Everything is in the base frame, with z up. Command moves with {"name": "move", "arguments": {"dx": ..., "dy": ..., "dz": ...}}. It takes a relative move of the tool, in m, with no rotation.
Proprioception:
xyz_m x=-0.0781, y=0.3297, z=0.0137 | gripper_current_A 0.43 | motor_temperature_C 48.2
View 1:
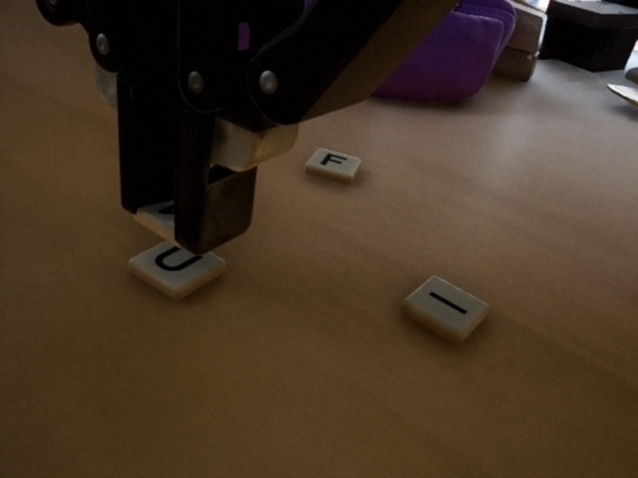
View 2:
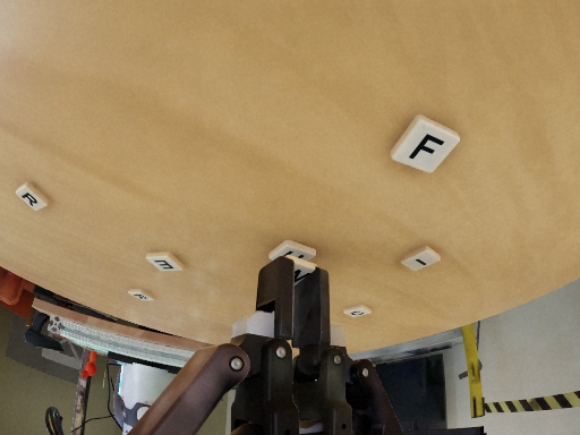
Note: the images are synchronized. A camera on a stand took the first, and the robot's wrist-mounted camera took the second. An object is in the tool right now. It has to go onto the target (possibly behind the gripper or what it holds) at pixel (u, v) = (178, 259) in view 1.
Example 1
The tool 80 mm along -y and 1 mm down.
{"name": "move", "arguments": {"dx": 0.0000, "dy": -0.0800, "dz": -0.0010}}

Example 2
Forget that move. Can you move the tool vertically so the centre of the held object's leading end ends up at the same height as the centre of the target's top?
{"name": "move", "arguments": {"dx": 0.0000, "dy": 0.0000, "dz": -0.0080}}
